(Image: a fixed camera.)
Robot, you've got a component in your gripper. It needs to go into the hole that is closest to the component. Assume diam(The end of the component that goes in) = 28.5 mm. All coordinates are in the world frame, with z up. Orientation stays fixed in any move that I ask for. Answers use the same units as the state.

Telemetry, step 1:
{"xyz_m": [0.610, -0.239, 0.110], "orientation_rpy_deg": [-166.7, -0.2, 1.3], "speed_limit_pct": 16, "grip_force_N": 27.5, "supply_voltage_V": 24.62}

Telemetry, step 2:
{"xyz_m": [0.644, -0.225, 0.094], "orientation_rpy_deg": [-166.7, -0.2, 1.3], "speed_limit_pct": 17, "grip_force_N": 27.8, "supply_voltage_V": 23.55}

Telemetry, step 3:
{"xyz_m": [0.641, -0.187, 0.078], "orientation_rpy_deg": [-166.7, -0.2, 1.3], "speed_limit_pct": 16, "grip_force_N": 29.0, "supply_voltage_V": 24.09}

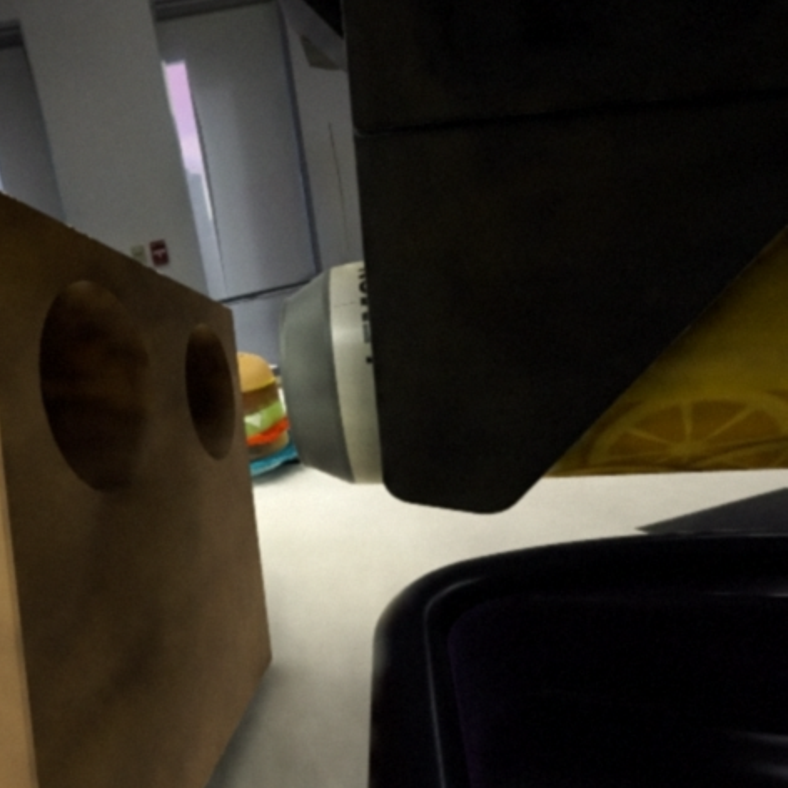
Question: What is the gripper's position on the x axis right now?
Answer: 0.641 m
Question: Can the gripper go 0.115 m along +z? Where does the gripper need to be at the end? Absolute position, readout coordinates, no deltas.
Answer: [0.641, -0.187, 0.193]
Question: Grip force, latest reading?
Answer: 29.0 N
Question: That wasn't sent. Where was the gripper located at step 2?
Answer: [0.644, -0.225, 0.094]
